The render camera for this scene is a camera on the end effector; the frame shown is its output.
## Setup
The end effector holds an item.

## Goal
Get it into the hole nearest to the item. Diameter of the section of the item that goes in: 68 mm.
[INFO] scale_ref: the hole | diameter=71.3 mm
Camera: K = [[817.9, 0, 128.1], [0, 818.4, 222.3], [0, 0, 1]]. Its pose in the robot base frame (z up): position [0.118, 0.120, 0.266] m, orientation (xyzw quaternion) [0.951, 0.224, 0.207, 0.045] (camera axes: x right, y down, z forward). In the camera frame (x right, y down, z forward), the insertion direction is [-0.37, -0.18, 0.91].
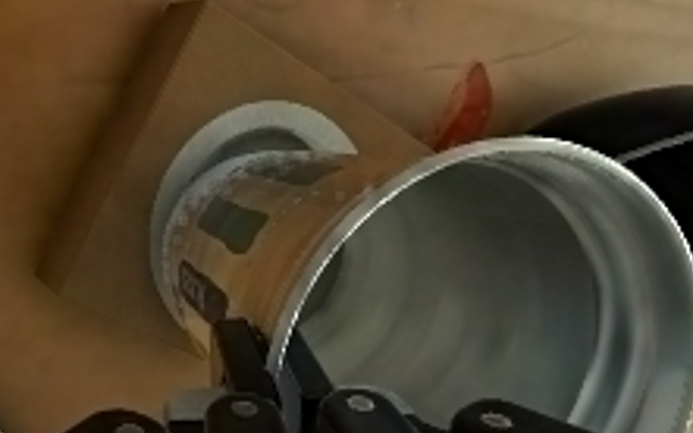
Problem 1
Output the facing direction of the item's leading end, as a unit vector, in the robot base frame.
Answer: [0.13, 0.07, -0.99]

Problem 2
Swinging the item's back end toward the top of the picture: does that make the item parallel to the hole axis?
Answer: Yes

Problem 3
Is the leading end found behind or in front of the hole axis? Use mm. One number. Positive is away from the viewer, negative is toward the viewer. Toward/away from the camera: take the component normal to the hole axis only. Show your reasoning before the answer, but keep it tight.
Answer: Leading end at (255, 250), hole at (267, 230)
Gap along the axis ≈ 6.6 mm
Pushed straight in, it lands at (245, 246)
Its miss has a component of 15.0 px toward the viewer
Scale that way ≈ 2.47 px/mm
Offset = 15.0 / 2.47 = 6.1 mm
So: -6.1

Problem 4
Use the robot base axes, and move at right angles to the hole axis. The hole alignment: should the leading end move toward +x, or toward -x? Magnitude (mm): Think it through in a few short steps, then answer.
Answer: Move toward the bottom of the picture ≈ -7.7 mm, along [0.11, -0.99, 0.00]
Move away from the viewer ≈ 6.1 mm, along [0.99, 0.11, 0.00]
x: -7.7 × 0.11 + 6.1 × 0.99 = 5.2 mm
So: +x, 5.2 mm

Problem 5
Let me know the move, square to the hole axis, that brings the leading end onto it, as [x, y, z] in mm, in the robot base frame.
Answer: [5.2, 8.3, 0.0]

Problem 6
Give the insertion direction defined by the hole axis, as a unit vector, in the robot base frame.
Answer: [0.00, 0.00, -1.00]

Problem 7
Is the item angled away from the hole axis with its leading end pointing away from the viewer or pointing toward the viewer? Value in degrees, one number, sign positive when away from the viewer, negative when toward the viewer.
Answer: 8

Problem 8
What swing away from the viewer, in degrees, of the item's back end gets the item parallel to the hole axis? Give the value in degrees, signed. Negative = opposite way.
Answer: 8
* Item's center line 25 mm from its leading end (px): (286, 268)
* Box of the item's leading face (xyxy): [160, 152, 344, 343]
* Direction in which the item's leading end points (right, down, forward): [-0.23, -0.19, 0.96]
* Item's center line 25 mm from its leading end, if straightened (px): (297, 267)
